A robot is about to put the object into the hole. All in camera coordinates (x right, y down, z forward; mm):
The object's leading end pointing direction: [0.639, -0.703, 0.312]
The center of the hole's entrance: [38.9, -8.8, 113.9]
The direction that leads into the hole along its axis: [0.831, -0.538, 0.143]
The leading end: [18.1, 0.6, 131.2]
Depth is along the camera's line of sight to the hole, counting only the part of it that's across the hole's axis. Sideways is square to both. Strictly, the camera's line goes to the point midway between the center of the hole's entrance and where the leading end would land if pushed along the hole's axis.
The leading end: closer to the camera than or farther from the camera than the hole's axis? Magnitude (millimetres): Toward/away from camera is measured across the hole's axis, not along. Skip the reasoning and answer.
19.8 mm farther

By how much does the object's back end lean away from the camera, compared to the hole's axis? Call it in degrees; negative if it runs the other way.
-9

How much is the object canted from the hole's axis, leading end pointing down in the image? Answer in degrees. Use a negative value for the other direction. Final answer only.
-15
